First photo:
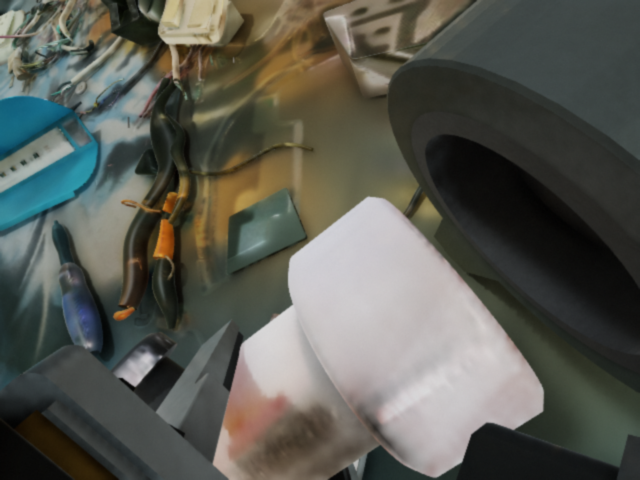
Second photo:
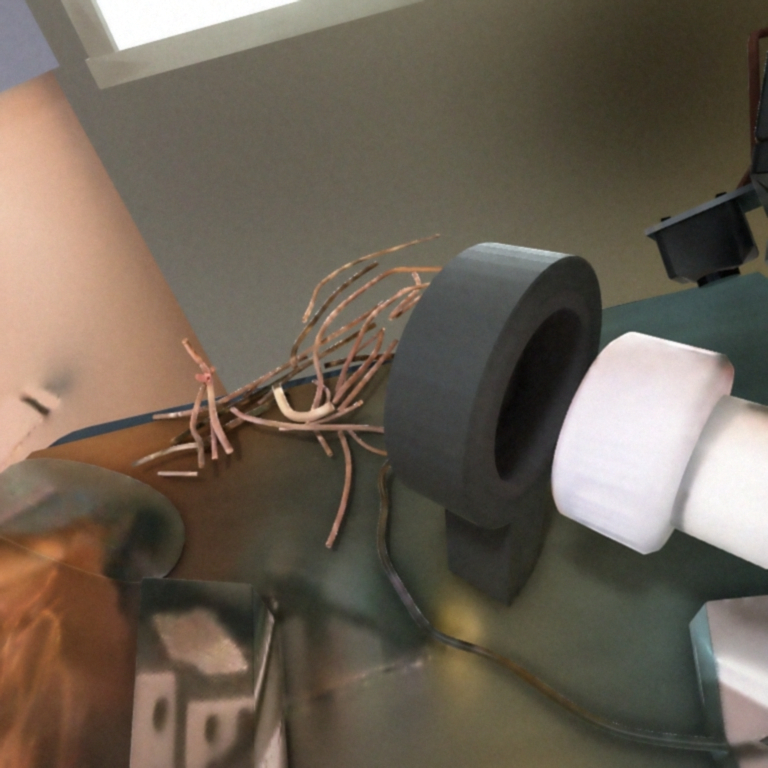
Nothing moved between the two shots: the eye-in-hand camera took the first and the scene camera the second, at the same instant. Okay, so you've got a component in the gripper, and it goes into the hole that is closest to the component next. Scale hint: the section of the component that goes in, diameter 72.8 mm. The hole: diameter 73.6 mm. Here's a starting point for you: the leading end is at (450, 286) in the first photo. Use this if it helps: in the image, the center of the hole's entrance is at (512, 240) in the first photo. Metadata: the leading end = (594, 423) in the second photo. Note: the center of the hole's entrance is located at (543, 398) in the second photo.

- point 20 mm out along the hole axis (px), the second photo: (592, 415)
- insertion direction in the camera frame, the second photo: [-0.75, -0.29, 0.59]
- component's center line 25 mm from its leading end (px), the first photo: (383, 334)
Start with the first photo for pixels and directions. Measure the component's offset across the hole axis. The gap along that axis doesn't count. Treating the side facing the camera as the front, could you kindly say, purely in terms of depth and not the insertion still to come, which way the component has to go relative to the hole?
Toward the front
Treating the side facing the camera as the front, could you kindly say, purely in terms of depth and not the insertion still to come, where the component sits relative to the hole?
Behind it
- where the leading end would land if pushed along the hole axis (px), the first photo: (509, 242)
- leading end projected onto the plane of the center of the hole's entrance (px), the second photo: (542, 405)
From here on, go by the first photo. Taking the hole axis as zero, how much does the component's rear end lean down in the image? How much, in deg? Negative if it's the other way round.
-1
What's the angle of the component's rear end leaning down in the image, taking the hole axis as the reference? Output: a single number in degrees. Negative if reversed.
-1
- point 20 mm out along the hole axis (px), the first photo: (454, 283)
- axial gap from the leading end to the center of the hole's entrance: 21.1 mm
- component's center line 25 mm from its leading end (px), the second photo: (663, 448)
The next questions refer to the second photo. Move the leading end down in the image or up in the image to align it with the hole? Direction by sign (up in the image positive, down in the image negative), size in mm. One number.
+2.5
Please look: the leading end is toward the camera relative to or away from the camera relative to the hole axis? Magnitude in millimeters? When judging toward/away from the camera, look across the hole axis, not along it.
2.2 mm away
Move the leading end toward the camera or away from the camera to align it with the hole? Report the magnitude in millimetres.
2.2 mm toward
